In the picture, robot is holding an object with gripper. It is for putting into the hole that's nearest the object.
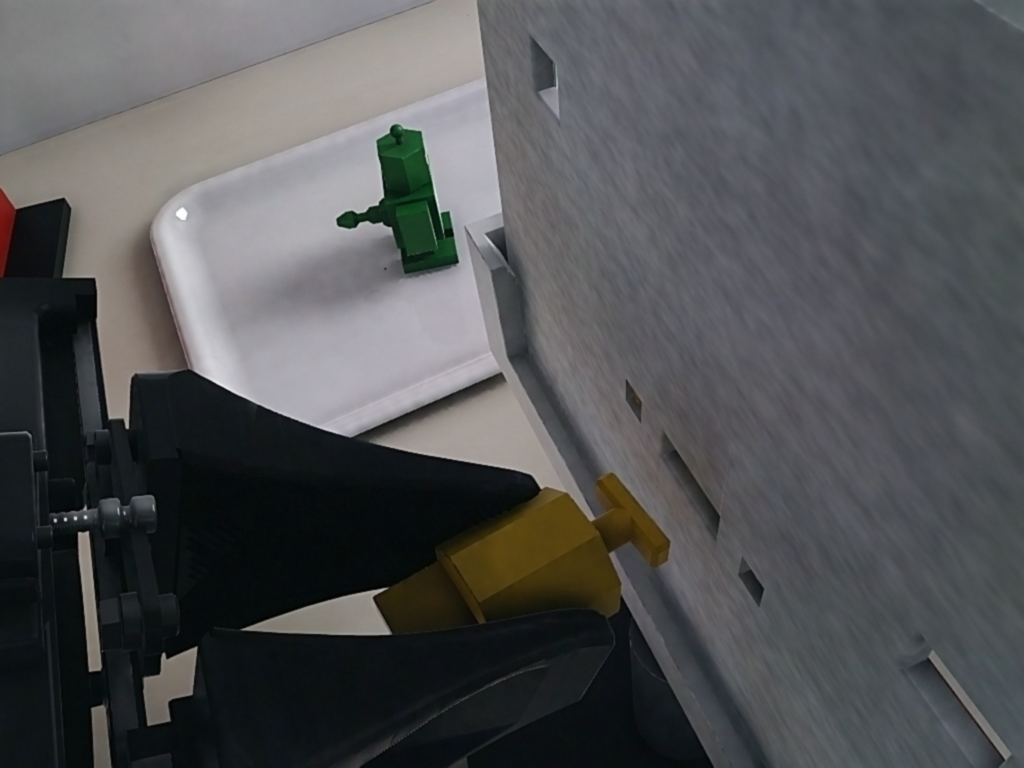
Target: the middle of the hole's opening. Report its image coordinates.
[687, 484]

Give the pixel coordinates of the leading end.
[641, 513]

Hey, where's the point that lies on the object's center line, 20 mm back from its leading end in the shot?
[554, 563]

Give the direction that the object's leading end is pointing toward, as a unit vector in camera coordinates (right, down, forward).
[0.86, -0.43, 0.30]

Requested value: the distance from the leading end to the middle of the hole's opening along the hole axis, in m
0.0099

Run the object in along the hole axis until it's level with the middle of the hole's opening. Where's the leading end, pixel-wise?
[686, 495]

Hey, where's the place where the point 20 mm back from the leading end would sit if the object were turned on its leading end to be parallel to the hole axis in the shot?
[547, 551]

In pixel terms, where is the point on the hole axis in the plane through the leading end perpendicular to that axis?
[641, 502]

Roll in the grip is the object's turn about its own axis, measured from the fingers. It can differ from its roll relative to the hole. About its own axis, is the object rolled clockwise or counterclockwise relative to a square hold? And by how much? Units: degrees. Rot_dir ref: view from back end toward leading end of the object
1° clockwise

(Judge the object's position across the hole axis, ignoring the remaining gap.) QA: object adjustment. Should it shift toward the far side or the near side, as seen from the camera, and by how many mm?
Near side, 3.3 mm

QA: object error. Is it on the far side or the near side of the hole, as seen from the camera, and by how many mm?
Far side, 3.3 mm

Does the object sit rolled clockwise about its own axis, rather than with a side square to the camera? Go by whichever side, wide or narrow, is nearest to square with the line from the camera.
No

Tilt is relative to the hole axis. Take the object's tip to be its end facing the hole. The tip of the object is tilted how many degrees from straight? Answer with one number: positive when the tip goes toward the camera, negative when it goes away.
-6°

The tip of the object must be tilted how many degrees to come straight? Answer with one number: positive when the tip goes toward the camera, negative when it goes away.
+6°
